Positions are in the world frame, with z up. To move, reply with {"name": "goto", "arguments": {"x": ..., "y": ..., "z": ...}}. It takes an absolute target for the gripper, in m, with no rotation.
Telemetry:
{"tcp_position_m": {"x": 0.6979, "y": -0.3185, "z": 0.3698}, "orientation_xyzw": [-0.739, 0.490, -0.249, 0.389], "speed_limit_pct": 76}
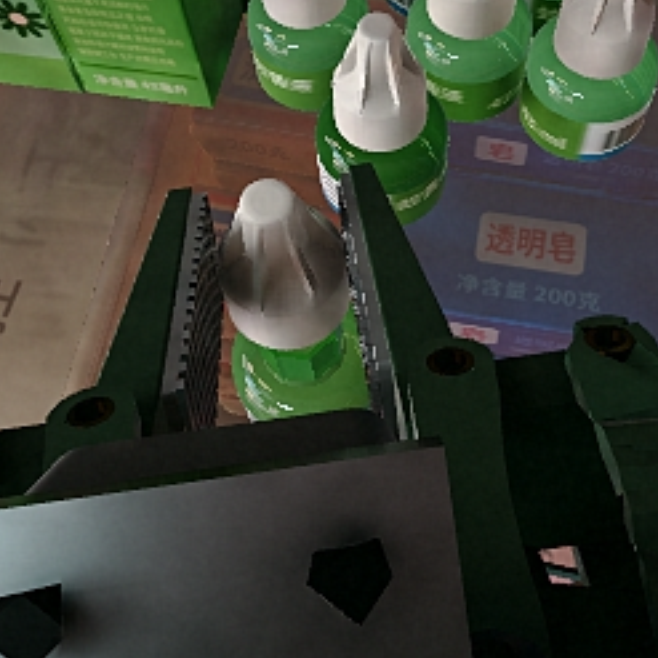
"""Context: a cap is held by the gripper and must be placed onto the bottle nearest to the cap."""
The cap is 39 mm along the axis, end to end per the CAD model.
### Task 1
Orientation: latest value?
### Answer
[-0.739, 0.490, -0.249, 0.389]
